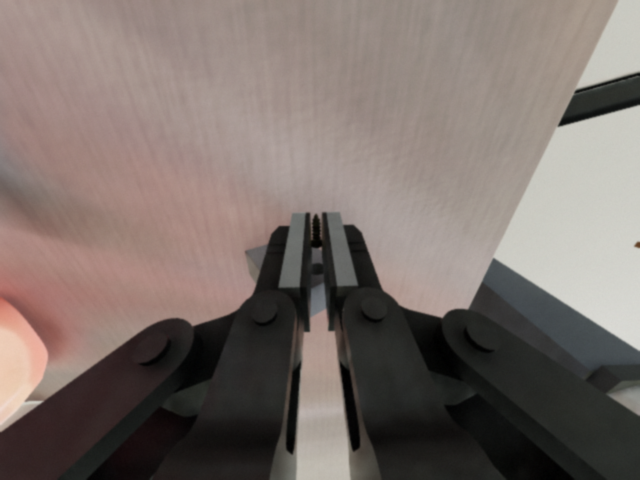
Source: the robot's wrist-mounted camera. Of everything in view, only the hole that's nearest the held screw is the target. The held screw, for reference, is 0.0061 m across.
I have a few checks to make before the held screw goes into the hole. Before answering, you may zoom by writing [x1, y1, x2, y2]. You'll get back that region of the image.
[250, 210, 370, 330]
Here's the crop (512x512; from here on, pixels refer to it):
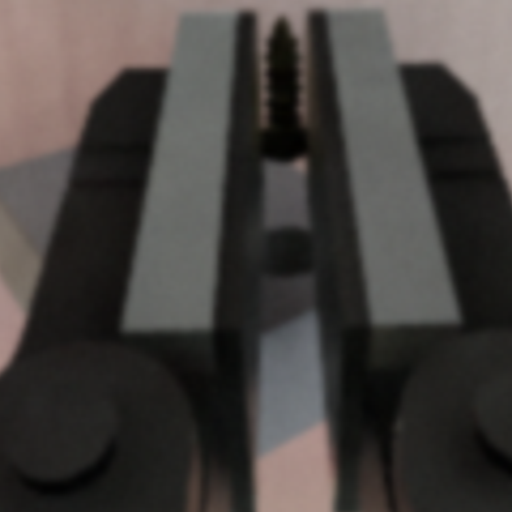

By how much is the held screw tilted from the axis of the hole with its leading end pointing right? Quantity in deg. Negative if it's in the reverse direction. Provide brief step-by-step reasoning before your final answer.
Leading end at (284, 151)
10 mm back along its center line: (282, 61)
If it were straight, that would be at (283, 58)
The difference has a component of 1.0 px left
At about 10.56 px/mm, that's 1.0 / 10.56 = 0.1 mm
Its rear end leans asin(0.1 / 10) = 1° that way, so its leading end points right
So: 1

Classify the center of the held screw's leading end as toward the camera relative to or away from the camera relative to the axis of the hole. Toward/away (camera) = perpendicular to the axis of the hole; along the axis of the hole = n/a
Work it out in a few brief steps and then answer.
Leading end at (284, 151), hole at (287, 250)
Gap along the axis ≈ 15.9 mm
Pushed straight in, it lands at (285, 279)
Its miss has a component of 28.8 px toward the camera
Scale that way ≈ 5.34 px/mm
Offset = 28.8 / 5.34 = 5.4 mm
So: Toward

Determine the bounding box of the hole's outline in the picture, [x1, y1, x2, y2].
[244, 226, 329, 277]

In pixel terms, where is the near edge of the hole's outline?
(287, 277)

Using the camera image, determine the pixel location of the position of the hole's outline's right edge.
(329, 250)

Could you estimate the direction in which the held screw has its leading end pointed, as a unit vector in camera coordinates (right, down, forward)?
[0.01, 0.86, 0.51]

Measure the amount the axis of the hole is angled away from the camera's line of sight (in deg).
55°
